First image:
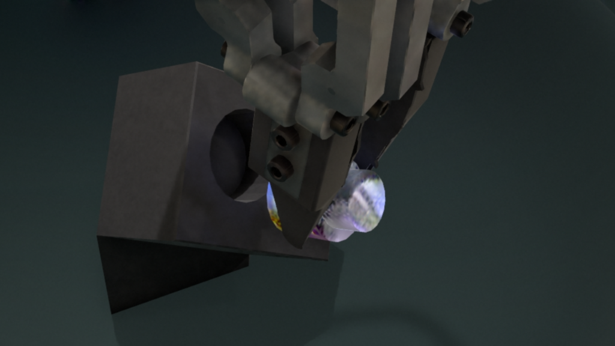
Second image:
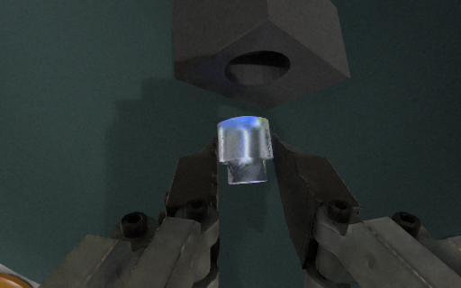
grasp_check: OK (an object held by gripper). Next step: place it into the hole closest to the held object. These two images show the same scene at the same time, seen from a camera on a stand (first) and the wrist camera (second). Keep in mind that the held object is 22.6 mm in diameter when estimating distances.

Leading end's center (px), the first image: (291, 194)
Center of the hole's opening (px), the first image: (246, 155)
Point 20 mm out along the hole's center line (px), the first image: (294, 153)
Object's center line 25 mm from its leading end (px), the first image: (364, 200)
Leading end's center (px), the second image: (242, 121)
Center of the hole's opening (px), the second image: (257, 69)
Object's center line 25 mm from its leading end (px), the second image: (247, 179)
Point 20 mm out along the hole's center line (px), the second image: (261, 114)
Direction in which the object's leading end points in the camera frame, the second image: [-0.08, -0.98, 0.18]
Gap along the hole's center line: 19.4 mm
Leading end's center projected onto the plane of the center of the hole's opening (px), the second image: (239, 80)
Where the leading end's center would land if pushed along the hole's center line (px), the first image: (244, 194)
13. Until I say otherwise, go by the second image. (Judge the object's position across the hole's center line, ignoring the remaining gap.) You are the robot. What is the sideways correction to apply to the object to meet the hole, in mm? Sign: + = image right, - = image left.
+8.2 mm
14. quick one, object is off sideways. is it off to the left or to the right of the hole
to the left
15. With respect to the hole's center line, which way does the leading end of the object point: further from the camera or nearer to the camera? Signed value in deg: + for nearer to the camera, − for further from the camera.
4.7
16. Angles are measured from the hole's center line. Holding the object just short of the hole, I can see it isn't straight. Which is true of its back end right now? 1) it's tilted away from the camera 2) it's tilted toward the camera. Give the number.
1
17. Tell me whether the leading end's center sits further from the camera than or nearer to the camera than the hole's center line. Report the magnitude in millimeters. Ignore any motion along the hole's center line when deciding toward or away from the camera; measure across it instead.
Further, 7.9 mm
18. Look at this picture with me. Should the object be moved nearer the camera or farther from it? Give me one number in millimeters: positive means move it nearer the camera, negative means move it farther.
+7.9 mm
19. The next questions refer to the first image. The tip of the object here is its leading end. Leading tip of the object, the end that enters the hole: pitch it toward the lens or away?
Away
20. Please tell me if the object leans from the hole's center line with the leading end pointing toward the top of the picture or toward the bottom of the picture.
Up
